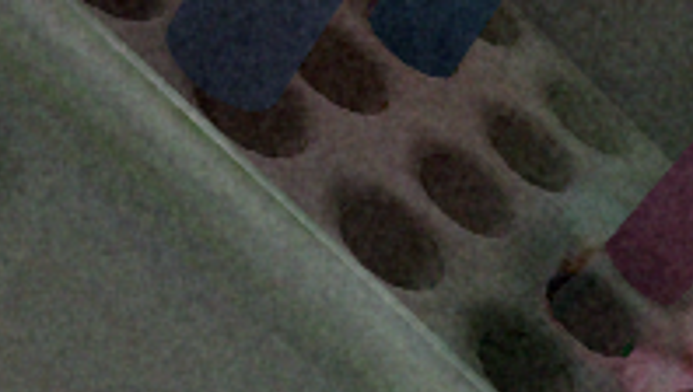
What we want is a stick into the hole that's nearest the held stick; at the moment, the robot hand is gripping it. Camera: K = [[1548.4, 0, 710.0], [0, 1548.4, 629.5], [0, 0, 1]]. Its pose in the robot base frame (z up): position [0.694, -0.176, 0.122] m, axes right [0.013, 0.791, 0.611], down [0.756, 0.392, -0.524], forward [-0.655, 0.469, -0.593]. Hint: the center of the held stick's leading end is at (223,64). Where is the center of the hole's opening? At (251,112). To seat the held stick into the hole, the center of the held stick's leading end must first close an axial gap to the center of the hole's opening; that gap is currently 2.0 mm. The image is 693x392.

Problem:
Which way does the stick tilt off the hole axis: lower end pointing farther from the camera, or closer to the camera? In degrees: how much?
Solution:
0°
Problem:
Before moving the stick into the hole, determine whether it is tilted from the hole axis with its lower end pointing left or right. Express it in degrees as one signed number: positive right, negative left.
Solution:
-2
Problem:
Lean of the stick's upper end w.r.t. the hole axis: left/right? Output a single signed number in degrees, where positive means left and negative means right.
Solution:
-2
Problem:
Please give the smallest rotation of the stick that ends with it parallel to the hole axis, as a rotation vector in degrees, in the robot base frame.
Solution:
[2, 0, 0]
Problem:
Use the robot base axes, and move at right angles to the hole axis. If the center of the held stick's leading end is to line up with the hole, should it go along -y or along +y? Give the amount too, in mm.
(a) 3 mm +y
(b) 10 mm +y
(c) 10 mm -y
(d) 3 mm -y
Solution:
a
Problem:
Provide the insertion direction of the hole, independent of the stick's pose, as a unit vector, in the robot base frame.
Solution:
[0.00, 0.00, -1.00]
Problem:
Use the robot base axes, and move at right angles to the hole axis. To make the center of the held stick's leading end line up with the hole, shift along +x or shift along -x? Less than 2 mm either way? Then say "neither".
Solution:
neither
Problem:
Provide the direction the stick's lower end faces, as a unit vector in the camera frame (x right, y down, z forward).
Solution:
[-0.63, 0.52, 0.58]
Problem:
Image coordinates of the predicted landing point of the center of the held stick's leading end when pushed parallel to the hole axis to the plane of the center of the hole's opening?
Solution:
(212,84)
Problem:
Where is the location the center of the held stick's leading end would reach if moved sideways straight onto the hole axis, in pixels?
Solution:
(263,92)
